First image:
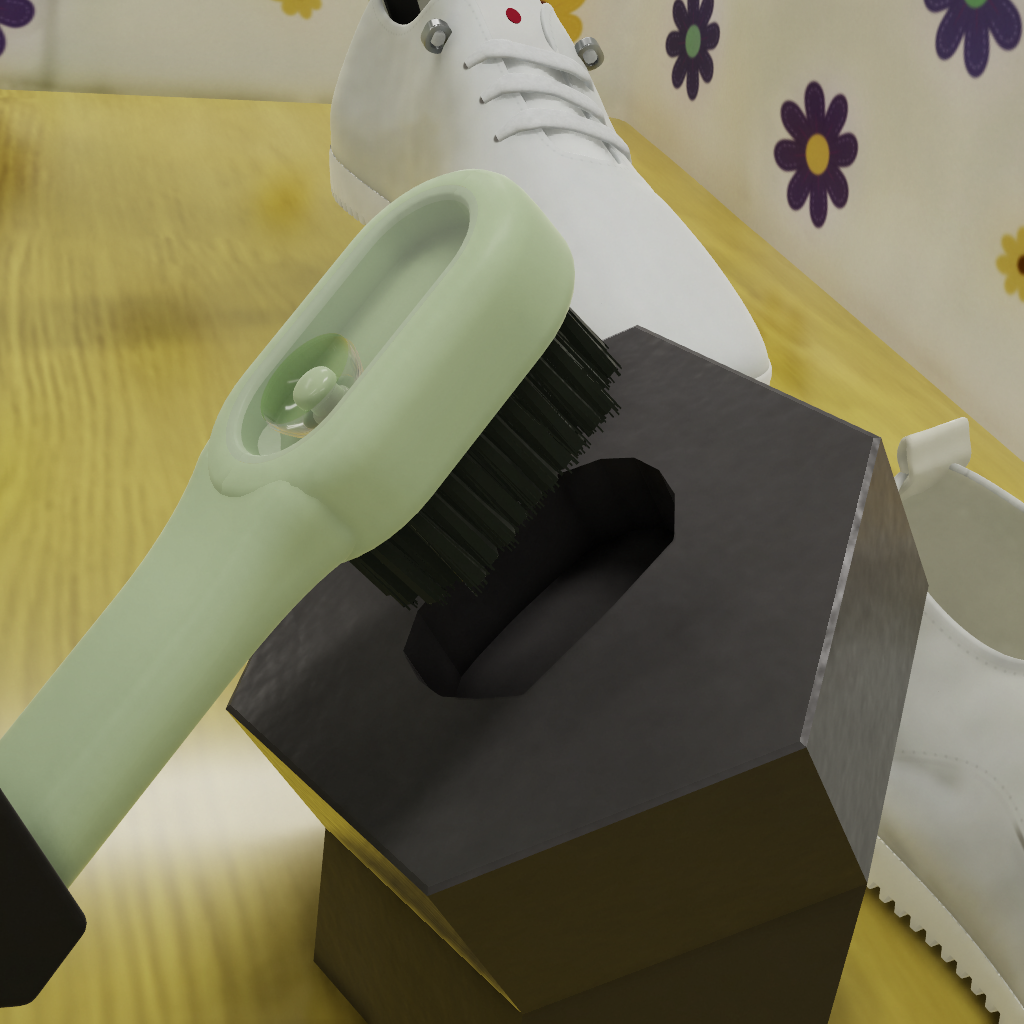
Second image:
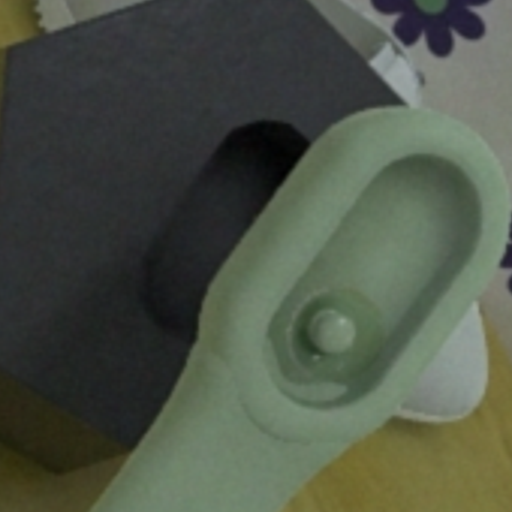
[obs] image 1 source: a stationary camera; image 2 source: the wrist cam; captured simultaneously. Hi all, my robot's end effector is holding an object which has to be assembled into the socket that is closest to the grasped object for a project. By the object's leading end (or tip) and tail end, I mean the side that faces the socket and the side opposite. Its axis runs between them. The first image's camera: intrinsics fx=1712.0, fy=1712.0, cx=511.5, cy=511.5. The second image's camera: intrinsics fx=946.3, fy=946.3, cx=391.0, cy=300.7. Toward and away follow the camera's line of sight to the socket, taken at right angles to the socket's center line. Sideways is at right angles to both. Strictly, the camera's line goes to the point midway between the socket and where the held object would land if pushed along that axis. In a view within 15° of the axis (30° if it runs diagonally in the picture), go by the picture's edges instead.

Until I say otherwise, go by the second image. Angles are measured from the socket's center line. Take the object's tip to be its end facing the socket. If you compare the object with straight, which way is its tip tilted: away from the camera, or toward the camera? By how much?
Away from the camera, 13 degrees
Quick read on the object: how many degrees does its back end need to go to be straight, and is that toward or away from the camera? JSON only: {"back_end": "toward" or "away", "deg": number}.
{"back_end": "away", "deg": 13}
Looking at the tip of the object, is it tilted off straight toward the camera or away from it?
Away
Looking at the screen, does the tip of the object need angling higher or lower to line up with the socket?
Lower
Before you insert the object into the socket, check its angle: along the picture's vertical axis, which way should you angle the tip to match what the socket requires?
Down
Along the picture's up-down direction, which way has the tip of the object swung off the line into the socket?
Upward
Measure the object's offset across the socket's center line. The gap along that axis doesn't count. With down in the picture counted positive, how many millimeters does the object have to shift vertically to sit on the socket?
-0.8 mm
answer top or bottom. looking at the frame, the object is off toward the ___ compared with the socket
bottom
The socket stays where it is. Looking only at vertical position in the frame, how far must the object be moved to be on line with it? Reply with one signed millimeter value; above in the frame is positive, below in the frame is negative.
+0.8 mm
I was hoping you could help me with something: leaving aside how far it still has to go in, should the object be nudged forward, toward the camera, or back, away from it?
forward
